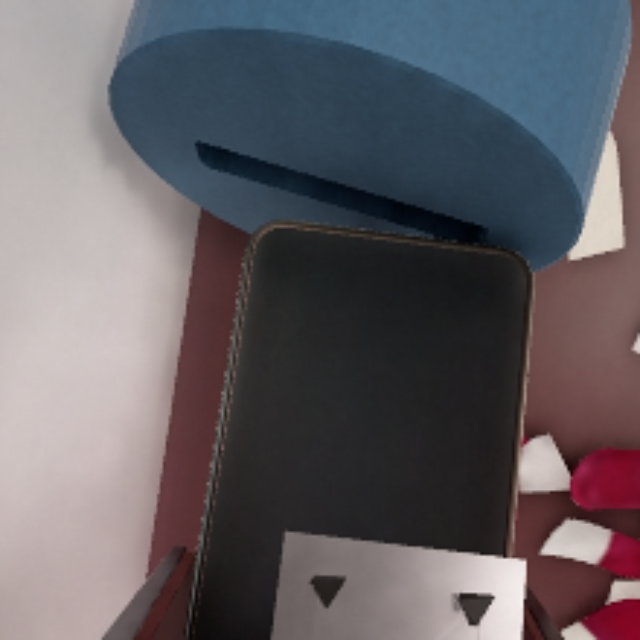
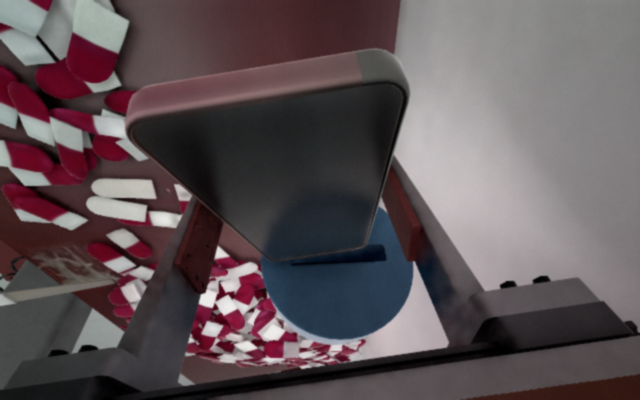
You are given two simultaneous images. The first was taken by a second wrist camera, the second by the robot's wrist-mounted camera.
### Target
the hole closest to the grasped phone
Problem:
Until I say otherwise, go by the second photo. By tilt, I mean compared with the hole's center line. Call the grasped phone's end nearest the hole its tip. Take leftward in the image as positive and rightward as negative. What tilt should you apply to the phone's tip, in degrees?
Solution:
6°
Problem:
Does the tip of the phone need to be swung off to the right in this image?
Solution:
No.
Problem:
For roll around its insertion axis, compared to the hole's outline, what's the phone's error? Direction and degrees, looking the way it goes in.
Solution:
Counterclockwise 4°
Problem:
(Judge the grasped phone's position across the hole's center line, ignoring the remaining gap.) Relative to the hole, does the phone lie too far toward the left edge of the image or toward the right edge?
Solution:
It lies too far toward the left edge.
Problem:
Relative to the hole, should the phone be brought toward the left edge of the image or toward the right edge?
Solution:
It should be brought toward the right edge.
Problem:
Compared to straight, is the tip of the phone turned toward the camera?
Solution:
No
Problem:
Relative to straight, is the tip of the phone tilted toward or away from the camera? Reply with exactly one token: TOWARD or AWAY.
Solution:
AWAY
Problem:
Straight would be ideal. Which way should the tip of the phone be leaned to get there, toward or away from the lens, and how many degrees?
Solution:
Toward the lens, 9°
